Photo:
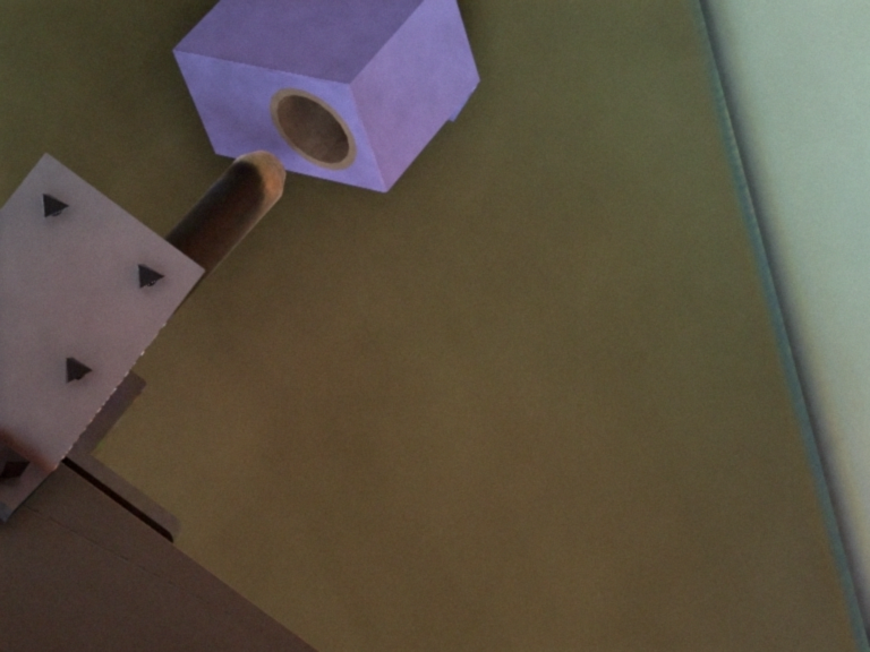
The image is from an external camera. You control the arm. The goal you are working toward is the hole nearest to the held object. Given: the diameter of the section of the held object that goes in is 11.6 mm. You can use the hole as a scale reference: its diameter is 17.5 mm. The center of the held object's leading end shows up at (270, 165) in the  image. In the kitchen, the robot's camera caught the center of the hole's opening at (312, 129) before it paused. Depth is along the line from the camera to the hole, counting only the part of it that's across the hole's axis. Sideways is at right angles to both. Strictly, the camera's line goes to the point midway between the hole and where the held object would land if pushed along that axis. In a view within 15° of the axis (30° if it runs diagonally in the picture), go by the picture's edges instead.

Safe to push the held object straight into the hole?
No. Move the held object 5.3 mm closer to the camera. Then slide it straight in.
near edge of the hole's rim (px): (329, 111)
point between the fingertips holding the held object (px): (66, 380)
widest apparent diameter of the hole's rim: 87 px
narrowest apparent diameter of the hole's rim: 47 px
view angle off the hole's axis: 57°
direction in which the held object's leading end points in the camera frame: [0.53, -0.66, 0.53]
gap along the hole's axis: 9.7 mm
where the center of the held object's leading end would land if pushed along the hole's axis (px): (297, 134)
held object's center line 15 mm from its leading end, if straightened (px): (227, 213)
